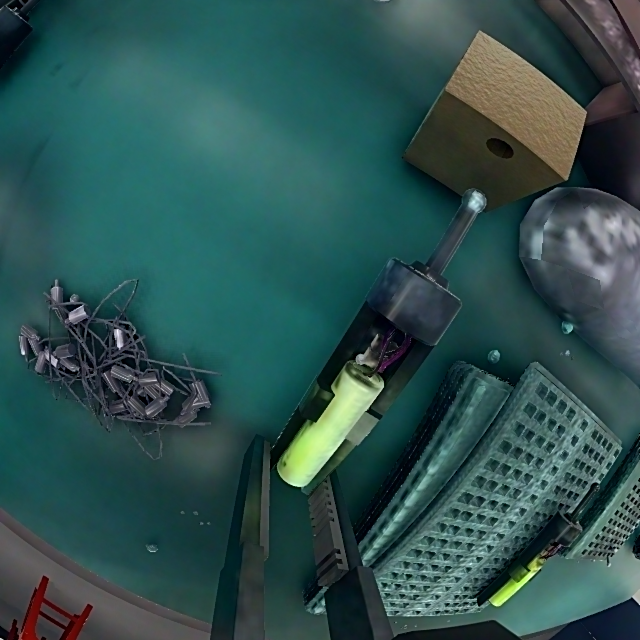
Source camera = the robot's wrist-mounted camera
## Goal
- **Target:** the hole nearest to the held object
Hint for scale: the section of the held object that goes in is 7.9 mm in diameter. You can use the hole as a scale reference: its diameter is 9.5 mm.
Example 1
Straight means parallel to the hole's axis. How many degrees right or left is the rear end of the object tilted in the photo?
3° left.

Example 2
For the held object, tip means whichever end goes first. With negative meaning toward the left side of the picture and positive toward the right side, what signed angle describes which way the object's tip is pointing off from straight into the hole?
+3°

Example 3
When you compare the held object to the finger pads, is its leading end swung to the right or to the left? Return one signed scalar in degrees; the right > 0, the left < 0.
0

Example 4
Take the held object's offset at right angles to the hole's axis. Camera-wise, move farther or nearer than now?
Nearer

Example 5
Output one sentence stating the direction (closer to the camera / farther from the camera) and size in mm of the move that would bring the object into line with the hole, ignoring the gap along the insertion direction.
Move it 5 mm closer to the camera.

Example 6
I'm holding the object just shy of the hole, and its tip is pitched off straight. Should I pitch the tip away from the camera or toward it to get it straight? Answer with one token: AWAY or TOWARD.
AWAY

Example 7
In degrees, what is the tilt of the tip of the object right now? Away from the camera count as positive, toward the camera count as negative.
-8°

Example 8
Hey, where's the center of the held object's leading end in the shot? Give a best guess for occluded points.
(479, 191)

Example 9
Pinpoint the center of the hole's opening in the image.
(499, 148)

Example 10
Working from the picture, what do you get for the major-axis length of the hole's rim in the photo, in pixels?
30 px

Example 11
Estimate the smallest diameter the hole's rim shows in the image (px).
16 px

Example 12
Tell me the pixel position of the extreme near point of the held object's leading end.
(480, 188)

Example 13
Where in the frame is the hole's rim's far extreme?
(496, 155)

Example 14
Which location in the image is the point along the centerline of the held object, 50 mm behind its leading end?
(396, 326)

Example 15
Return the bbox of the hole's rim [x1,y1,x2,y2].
[486, 138, 513, 158]

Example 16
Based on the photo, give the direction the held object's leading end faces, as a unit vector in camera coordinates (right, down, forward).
[0.50, -0.83, -0.26]

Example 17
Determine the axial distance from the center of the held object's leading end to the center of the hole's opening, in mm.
15 mm

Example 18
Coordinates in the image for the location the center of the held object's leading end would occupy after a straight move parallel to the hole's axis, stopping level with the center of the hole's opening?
(496, 155)

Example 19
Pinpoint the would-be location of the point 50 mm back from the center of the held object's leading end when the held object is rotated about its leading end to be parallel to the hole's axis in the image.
(403, 333)
